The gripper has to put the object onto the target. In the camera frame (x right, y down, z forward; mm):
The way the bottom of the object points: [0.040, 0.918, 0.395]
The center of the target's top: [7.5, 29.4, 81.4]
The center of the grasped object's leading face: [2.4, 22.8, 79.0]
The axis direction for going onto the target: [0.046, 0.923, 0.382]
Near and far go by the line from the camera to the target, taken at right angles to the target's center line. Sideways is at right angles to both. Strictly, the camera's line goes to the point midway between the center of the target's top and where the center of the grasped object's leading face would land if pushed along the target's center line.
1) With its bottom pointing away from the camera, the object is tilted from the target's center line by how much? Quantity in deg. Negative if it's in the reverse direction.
1
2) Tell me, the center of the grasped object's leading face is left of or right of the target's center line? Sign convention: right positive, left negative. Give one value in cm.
-0.48
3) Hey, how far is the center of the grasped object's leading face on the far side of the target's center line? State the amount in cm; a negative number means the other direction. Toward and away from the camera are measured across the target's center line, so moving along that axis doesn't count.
0.01
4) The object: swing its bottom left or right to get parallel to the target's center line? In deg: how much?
0°
